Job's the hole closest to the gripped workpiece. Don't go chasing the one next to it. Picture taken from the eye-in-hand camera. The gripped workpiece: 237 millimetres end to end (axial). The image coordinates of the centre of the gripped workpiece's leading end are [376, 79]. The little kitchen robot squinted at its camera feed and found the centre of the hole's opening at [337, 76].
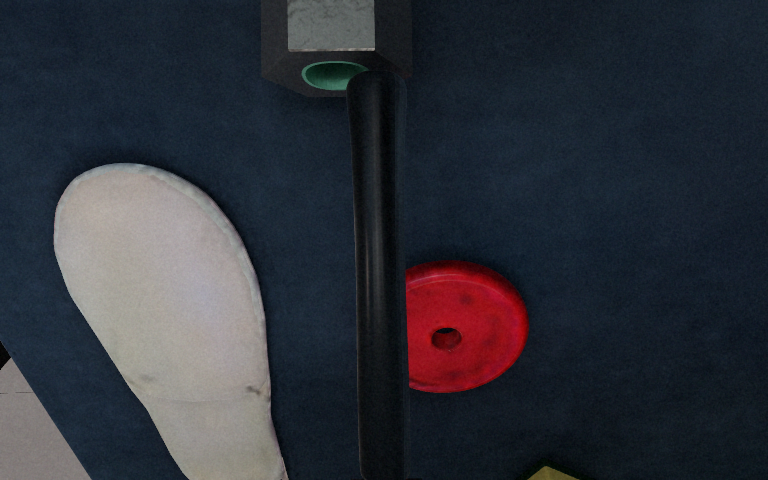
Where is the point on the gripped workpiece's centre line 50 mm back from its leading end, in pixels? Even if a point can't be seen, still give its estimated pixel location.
[379, 229]
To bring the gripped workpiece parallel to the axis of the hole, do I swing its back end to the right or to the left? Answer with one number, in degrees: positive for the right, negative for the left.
0
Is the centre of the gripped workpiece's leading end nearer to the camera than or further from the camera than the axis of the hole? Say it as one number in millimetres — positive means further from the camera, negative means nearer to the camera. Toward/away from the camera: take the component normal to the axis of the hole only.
-10.0
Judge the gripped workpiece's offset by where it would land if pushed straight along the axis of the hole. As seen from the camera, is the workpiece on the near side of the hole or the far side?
near
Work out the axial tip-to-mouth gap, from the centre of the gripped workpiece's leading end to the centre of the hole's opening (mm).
4.3 mm
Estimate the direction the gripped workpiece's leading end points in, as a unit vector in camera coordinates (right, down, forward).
[-0.02, -1.00, 0.00]
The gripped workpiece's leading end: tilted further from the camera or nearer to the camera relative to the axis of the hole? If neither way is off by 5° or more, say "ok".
ok
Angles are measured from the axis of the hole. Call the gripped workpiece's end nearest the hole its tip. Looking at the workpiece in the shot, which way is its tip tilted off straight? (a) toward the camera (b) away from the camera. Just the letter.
a
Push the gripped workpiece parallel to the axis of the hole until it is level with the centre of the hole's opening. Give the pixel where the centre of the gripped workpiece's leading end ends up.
[376, 66]
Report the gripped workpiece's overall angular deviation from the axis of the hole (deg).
2°
